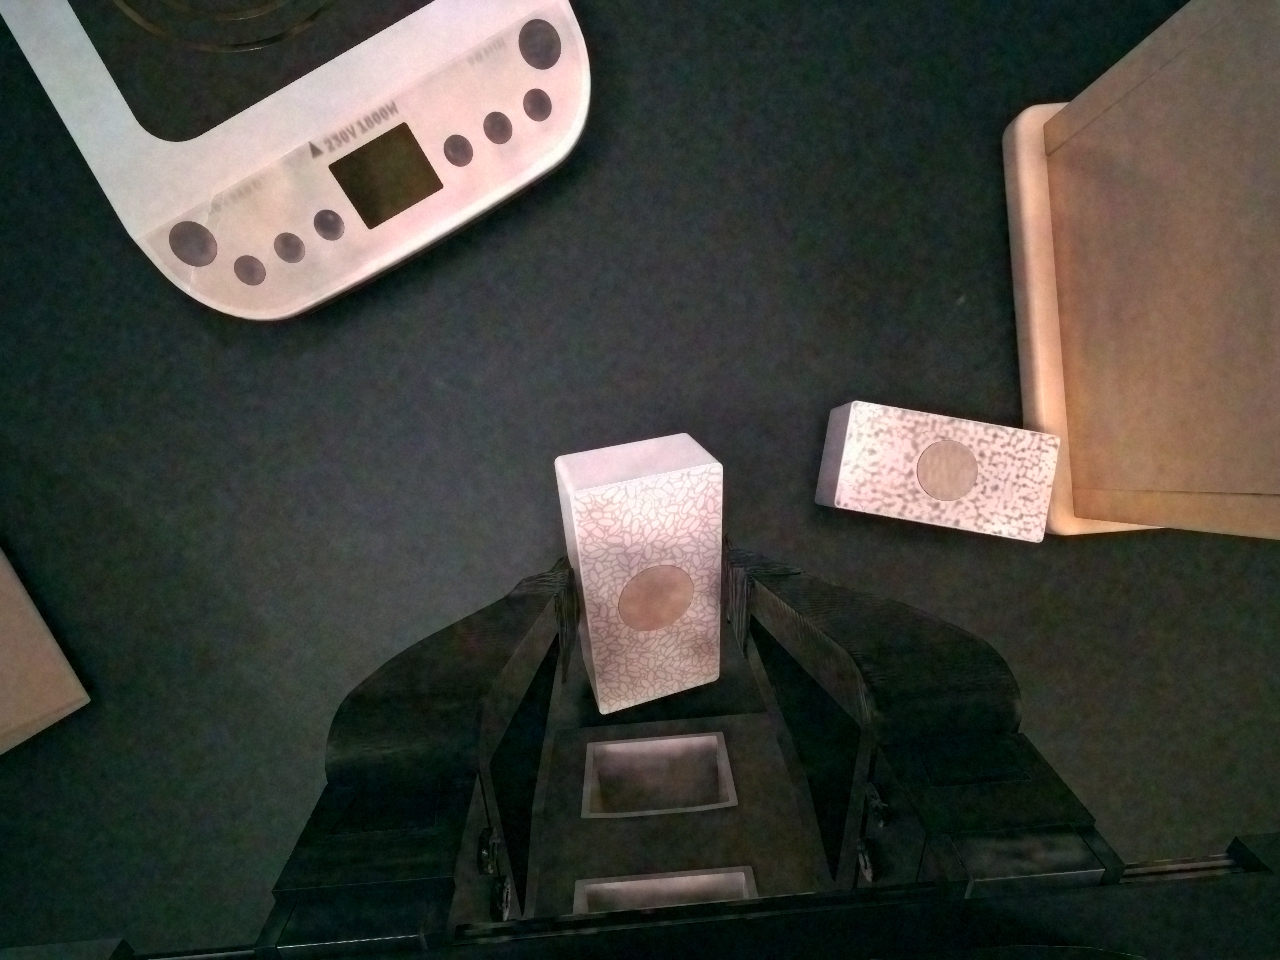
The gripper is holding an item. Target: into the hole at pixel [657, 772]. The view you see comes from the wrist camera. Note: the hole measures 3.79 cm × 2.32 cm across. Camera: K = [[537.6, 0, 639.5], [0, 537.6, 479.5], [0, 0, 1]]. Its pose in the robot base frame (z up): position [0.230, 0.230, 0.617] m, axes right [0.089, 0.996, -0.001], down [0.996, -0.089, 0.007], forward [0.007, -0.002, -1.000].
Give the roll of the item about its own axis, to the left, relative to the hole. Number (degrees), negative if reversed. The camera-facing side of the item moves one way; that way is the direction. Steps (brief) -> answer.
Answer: Across its leading end, its midline runs from [592, 688] to [704, 655]
Matched to the hole, that would run from [590, 675] to [709, 667]
So it's rolled about 16° to the right
So: -16
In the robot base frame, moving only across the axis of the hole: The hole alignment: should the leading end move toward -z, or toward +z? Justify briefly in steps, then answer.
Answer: Move to the right ≈ -0.8 mm, along [-0.01, 1.00, -0.02]
Move away from the viewer ≈ -14.9 mm, along [-0.34, -0.02, -0.94]
z: -0.8 × -0.02 + -14.9 × -0.94 = 14.0 mm
So: +z
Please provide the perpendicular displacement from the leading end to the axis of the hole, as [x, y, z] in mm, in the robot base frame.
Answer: [5.0, -0.5, 14.1]
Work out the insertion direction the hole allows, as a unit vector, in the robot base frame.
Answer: [0.94, 0.00, -0.34]
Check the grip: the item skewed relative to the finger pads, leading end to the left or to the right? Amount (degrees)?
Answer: right, 1 deg
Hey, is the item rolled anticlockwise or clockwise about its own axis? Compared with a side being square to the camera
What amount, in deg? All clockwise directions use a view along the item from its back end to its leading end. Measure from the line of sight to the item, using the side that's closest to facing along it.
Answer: anticlockwise, 16 deg
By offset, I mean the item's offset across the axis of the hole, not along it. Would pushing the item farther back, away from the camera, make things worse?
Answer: Yes
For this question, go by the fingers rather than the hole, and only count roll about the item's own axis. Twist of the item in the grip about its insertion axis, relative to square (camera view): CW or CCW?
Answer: CCW
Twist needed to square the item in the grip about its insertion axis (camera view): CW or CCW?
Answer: CW
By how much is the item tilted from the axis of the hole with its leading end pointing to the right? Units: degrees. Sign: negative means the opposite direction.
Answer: -1
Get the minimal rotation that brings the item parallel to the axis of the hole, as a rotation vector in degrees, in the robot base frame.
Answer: [0, -7, 1]
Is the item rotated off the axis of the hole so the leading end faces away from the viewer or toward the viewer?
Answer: away
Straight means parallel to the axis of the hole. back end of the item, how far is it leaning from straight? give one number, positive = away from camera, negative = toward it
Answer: -7°
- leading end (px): [650, 671]
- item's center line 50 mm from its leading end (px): [639, 530]
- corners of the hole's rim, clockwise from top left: [593, 745], [716, 735], [730, 803], [588, 815]
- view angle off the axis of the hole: 41 deg
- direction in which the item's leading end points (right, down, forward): [0.06, 0.89, 0.46]
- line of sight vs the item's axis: 43 deg
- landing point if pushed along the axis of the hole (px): [655, 731]
